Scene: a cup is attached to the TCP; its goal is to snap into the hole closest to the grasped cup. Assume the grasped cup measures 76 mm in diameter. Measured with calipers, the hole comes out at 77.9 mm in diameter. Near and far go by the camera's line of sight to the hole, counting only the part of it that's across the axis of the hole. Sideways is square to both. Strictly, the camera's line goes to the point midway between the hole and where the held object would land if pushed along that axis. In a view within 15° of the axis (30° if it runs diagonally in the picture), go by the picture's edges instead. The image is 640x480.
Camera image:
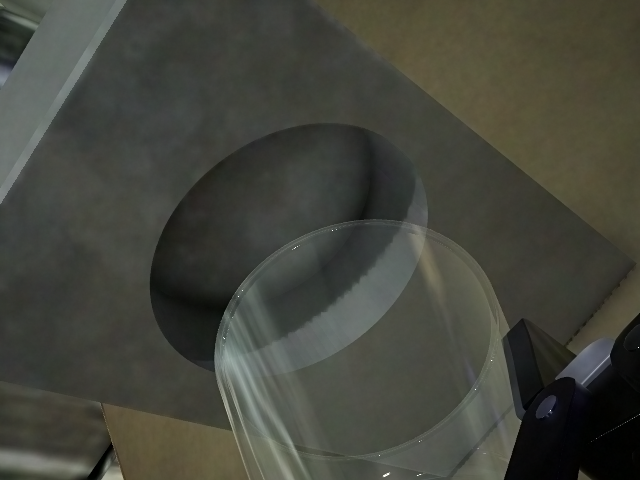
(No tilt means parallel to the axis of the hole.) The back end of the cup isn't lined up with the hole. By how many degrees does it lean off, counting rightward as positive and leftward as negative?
-9.5°

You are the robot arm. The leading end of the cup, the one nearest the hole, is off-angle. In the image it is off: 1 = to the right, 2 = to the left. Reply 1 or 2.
1

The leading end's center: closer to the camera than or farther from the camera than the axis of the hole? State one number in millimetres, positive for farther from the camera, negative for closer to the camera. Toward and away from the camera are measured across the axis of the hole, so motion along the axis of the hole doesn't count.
22

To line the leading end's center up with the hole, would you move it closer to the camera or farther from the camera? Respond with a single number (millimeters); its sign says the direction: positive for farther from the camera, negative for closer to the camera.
-22

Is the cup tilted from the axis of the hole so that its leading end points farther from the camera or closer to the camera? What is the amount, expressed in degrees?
Farther, 15.9°

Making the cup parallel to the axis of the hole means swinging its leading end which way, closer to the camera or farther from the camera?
Closer

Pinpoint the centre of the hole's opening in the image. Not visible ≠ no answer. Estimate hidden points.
[299, 262]

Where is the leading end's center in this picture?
[360, 350]

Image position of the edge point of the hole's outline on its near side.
[224, 158]

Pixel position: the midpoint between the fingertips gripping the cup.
[448, 449]

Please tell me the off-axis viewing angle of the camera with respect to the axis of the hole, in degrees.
42.9°

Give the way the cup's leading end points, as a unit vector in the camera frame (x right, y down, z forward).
[-0.16, -0.43, 0.89]

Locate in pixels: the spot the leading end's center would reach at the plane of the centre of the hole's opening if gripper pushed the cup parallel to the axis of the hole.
[331, 310]

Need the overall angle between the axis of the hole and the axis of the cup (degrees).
18.4°
